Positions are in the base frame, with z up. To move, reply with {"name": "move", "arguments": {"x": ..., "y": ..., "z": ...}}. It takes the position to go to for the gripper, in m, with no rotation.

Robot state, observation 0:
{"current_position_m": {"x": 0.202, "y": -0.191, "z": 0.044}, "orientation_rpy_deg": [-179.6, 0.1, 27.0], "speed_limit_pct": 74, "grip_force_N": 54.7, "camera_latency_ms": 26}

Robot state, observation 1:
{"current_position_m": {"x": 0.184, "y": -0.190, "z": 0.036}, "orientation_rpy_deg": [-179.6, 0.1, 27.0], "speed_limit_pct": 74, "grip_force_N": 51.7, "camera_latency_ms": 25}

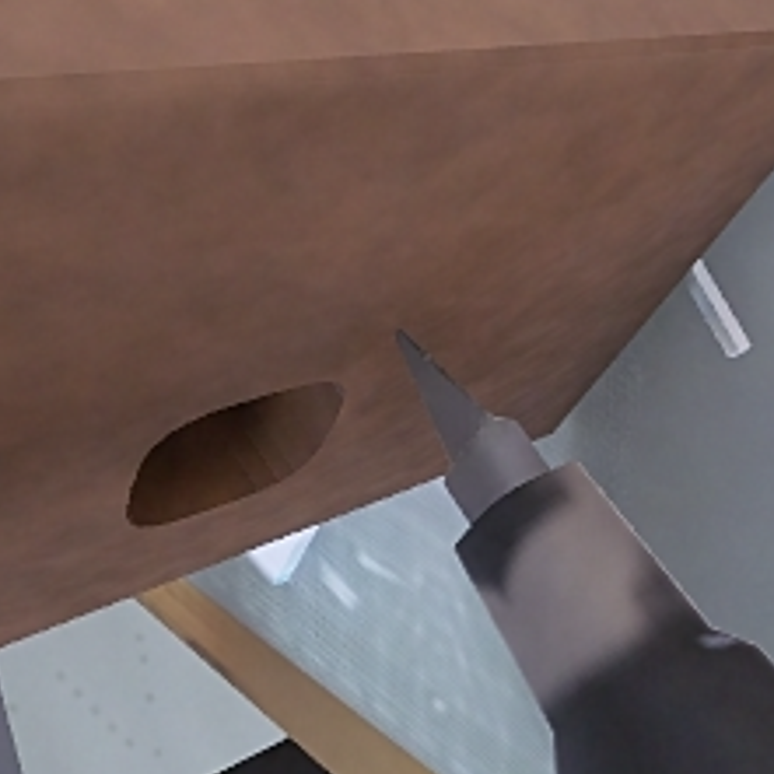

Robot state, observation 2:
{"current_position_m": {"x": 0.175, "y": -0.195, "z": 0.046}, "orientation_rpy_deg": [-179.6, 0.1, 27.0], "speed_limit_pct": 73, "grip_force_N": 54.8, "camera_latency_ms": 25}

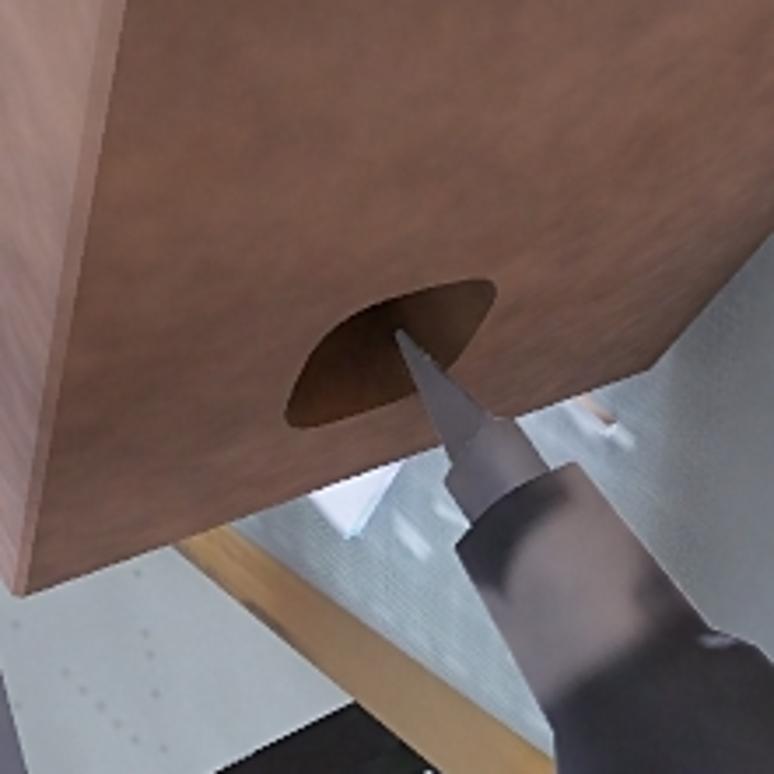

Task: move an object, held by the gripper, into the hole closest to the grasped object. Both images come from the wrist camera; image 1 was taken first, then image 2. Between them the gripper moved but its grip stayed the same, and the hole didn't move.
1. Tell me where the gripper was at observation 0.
{"x": 0.202, "y": -0.191, "z": 0.044}
